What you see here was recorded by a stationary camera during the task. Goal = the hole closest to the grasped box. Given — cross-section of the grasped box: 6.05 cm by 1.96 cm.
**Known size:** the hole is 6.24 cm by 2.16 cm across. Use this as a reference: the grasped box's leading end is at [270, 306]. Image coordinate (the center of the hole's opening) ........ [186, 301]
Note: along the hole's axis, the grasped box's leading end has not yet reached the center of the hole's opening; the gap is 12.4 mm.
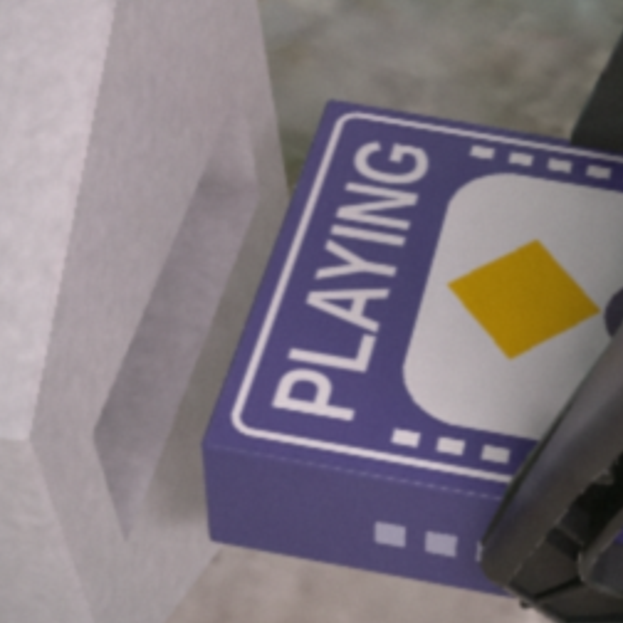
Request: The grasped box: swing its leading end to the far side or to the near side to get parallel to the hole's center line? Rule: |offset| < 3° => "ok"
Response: far side

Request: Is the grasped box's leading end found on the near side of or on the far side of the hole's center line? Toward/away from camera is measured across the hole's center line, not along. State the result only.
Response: near side

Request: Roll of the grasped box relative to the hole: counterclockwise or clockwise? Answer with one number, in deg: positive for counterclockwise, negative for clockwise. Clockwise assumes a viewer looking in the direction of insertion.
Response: 0

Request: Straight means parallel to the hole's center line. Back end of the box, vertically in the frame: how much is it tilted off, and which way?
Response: 4°, down

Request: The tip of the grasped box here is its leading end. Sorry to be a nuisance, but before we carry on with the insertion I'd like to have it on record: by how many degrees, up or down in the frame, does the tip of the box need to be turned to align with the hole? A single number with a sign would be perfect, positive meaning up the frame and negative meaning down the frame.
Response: -4°

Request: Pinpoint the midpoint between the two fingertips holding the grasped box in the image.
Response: [571, 373]

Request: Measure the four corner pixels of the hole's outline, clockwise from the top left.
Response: [240, 84], [260, 196], [125, 545], [91, 434]

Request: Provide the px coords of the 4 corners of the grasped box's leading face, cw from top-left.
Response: [326, 95], [327, 198], [206, 543], [198, 443]

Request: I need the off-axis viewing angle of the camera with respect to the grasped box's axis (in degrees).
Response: 79°

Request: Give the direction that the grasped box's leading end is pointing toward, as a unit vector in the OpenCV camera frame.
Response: [-0.98, -0.17, 0.07]

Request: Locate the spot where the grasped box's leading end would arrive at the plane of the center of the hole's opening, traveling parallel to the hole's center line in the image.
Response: [177, 296]
